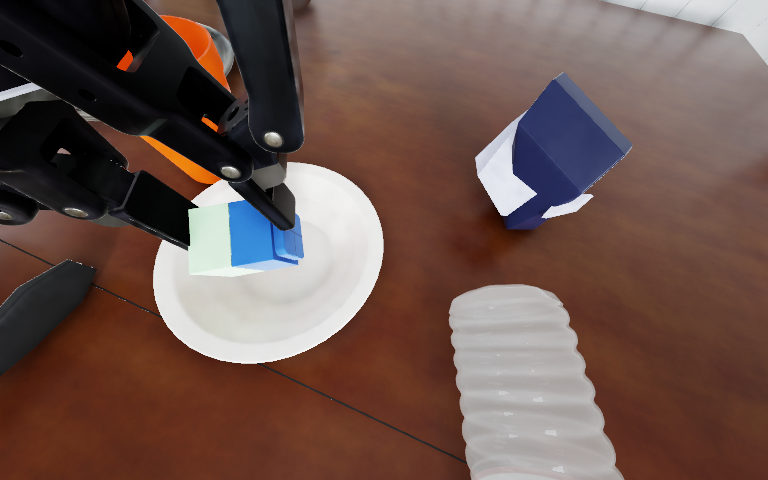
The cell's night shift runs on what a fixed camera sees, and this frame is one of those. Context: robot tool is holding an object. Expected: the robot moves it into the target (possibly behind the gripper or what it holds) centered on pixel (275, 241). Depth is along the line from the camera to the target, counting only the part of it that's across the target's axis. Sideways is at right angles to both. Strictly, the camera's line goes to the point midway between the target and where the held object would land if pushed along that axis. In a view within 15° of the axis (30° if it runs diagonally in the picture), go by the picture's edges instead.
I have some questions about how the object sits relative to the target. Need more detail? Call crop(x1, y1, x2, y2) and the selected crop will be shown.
crop(70, 50, 500, 480)
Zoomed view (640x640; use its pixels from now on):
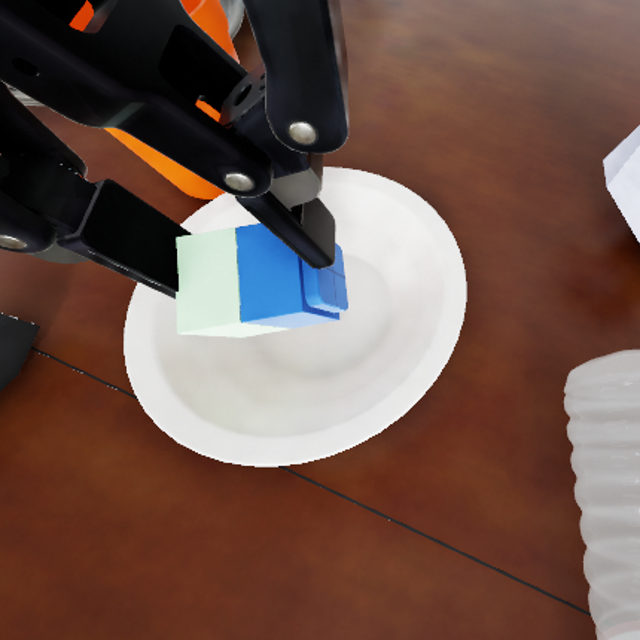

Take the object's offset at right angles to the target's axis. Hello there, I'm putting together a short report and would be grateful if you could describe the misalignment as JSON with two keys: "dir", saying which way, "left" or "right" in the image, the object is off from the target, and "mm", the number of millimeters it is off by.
{"dir": "left", "mm": 6.4}

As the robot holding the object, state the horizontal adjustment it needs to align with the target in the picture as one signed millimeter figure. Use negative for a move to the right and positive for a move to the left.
-6.4 mm

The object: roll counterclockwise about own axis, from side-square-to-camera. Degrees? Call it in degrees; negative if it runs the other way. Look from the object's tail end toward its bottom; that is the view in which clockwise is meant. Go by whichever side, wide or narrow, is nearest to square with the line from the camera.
27.6

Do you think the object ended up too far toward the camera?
Yes

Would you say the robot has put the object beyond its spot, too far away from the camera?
No

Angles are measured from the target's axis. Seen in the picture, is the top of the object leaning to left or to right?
left

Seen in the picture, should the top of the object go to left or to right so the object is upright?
right

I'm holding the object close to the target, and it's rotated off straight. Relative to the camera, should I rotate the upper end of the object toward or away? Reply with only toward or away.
away

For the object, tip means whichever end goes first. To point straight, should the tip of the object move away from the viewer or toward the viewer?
toward
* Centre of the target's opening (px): x=306, y=285
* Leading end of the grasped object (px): x=288, y=290
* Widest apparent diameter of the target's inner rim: 317 px
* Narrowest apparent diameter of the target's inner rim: 251 px
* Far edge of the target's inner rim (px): x=234, y=199
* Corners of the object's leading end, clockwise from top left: x=238, y=261, x=332, y=245, x=340, y=320, x=243, y=337
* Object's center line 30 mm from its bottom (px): x=240, y=274
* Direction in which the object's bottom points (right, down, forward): [0.02, 0.19, 0.98]
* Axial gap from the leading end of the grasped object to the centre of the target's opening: 8.9 mm
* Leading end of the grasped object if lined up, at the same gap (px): x=298, y=275
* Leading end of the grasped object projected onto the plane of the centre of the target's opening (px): x=297, y=299
